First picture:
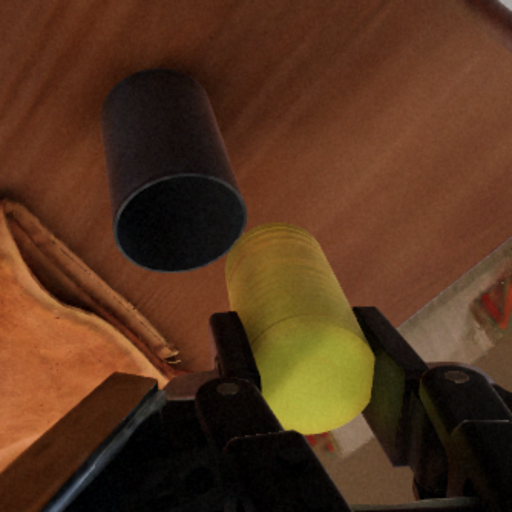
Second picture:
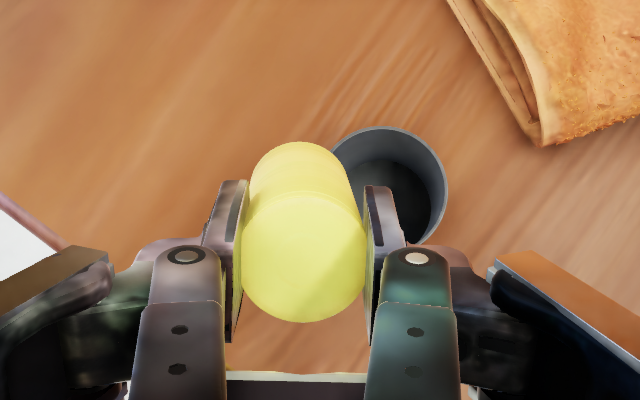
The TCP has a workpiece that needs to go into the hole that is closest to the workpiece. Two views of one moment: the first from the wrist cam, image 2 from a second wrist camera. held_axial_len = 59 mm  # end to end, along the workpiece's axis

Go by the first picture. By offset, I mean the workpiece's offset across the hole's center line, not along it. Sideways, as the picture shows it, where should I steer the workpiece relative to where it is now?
Further left
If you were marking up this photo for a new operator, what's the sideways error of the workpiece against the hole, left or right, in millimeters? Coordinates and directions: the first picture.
Right, 24.3 mm
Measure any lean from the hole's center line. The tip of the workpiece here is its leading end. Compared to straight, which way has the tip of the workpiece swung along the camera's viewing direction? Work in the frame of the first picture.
Away from the camera
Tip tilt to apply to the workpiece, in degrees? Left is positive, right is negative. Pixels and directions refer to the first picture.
+2°
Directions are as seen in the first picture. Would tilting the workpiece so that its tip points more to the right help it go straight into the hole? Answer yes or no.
no
